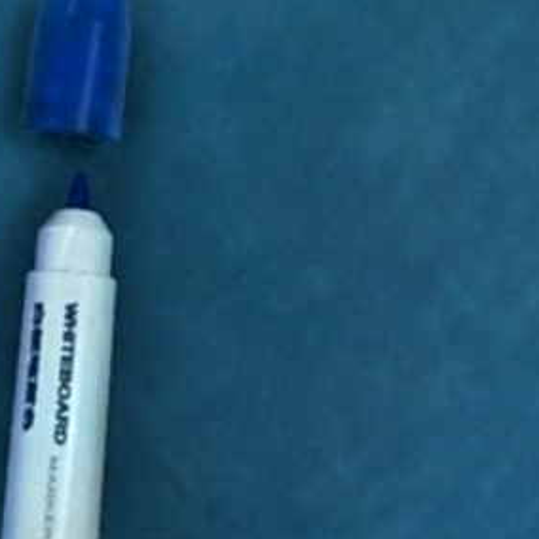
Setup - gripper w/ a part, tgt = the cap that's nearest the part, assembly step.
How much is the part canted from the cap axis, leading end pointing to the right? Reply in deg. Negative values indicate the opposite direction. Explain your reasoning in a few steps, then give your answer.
Leading end at (81, 173)
50 mm back along its center line: (57, 439)
If it were straight, that would be at (51, 426)
The difference has a component of 6.4 px to the right
At about 5.75 px/mm, that's 6.4 / 5.75 = 1.1 mm
Its back end leans asin(1.1 / 50) = 1° that way, so its leading end points to the left
Answer: -1
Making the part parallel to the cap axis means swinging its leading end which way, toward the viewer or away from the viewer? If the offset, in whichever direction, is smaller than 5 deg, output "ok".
Toward
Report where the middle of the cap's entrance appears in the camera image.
(69, 136)
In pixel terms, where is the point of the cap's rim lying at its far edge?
(69, 139)
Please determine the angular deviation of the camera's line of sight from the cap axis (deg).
85
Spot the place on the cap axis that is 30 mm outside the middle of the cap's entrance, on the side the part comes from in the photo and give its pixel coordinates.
(51, 287)
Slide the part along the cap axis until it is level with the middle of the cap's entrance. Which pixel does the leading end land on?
(85, 137)
